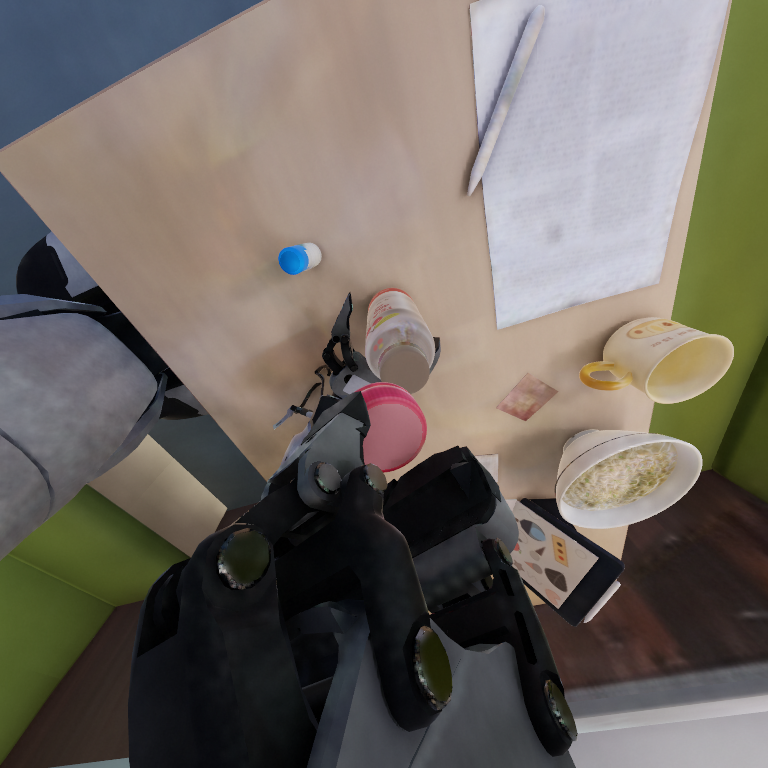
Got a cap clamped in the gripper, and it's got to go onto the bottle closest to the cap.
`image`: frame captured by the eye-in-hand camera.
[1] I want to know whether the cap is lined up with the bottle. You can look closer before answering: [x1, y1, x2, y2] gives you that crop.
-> [290, 260, 510, 480]
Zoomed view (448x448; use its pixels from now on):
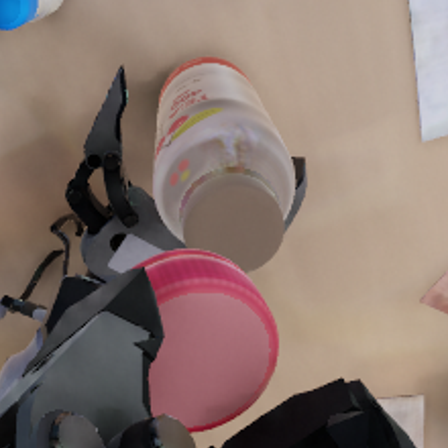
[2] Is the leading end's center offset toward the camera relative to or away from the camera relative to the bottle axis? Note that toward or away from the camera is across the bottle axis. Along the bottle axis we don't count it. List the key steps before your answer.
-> Leading end at (181, 326), bottle at (234, 233)
Gap along the axis ≈ 67.0 mm
Pushed straight on, it lands at (178, 210)
Its miss has a component of 29.6 px toward the camera
Scale that way ≈ 2.45 px/mm
Offset = 29.6 / 2.45 = 12.1 mm
Answer: Toward
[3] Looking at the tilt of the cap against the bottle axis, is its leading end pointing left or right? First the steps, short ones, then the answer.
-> Leading end at (181, 326)
10 mm back along its center line: (190, 345)
If it were straight, that would be at (182, 352)
The difference has a component of 8.9 px right
At about 4.27 px/mm, that's 8.9 / 4.27 = 2.1 mm
Its rear end leans asin(2.1 / 10) = 12° that way, so its leading end points left
Answer: Left
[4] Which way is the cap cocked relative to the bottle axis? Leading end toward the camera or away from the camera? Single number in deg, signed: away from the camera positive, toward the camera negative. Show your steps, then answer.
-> Leading end at (181, 326)
10 mm back along its center line: (190, 345)
If it were straight, that would be at (182, 352)
The difference has a component of 5.1 px toward the camera
At about 3.32 px/mm, that's 5.1 / 3.32 = 1.5 mm
Its rear end leans asin(1.5 / 10) = 9° that way, so its leading end points away from the camera
Answer: 9
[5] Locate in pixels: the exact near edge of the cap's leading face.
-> (167, 250)
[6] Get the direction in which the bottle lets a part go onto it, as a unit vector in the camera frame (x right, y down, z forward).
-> [-0.03, -0.50, 0.86]
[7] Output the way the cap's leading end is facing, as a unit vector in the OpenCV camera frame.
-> [-0.22, -0.33, 0.92]
